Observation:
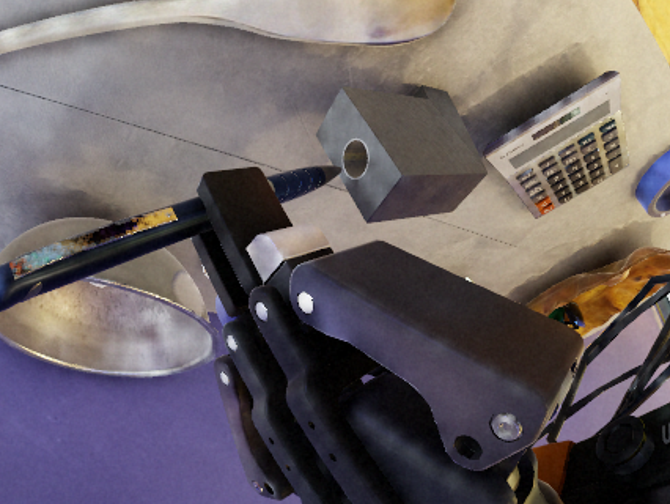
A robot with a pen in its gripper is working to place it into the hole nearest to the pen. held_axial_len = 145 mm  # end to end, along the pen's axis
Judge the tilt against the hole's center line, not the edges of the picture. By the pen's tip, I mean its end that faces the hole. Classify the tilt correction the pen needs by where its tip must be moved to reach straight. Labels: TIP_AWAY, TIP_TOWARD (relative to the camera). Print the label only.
TIP_TOWARD
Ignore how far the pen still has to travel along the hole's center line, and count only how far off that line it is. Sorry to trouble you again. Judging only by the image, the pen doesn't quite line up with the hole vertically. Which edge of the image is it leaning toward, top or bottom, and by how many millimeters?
Bottom, 4.4 mm
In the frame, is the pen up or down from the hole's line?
It's down from the line in the frame.
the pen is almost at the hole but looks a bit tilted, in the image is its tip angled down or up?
its tip is angled up.
